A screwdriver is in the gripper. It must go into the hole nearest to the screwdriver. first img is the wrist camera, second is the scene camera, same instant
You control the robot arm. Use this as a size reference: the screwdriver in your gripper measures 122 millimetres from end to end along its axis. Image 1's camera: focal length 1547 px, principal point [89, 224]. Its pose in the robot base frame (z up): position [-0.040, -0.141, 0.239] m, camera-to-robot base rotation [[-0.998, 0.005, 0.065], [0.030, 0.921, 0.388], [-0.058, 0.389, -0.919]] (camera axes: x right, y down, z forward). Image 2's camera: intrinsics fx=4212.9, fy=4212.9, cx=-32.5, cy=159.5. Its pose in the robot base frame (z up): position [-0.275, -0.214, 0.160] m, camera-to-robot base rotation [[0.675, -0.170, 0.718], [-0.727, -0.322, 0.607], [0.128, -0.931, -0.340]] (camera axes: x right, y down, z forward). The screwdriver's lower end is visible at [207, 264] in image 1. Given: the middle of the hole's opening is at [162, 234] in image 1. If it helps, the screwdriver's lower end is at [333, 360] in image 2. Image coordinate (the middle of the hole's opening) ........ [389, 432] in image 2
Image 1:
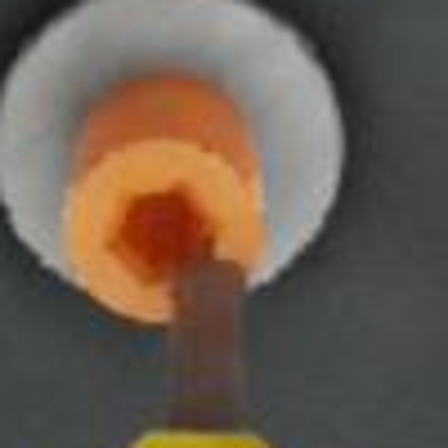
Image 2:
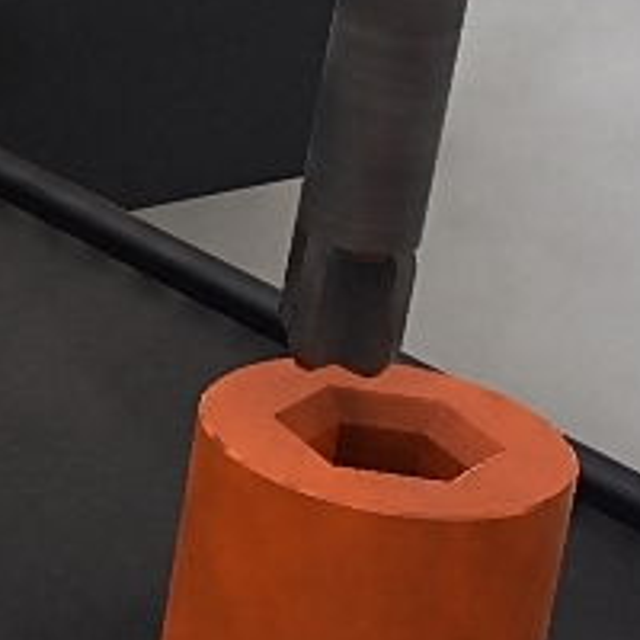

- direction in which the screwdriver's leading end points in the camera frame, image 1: [0.08, -0.39, 0.92]
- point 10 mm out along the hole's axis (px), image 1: [161, 263]
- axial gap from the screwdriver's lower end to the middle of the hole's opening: 7 mm
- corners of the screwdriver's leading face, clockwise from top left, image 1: [168, 263], [207, 228], [246, 264], [207, 299]
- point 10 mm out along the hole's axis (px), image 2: [411, 307]
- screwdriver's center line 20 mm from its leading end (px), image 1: [206, 330]
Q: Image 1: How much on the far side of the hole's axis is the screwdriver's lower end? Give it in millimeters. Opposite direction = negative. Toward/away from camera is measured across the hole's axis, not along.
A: +2
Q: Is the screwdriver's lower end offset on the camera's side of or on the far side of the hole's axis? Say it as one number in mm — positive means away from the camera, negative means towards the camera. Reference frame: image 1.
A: +2
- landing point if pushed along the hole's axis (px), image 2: [319, 442]
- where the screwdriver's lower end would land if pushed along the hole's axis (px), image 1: [207, 245]
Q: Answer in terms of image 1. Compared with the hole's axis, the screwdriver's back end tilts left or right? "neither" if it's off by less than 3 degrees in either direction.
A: neither
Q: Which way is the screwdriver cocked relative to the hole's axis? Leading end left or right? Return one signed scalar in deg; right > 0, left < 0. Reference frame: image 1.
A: +1
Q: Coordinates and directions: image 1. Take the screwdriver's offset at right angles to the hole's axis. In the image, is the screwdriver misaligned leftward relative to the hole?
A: No
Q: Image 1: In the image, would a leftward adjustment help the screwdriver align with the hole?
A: Yes
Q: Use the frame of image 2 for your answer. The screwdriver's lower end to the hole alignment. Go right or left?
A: right
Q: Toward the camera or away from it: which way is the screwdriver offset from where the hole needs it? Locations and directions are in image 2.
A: Toward
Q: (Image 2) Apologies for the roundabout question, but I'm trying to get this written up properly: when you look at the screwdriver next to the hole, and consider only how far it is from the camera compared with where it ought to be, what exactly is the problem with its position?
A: It's too close to the camera
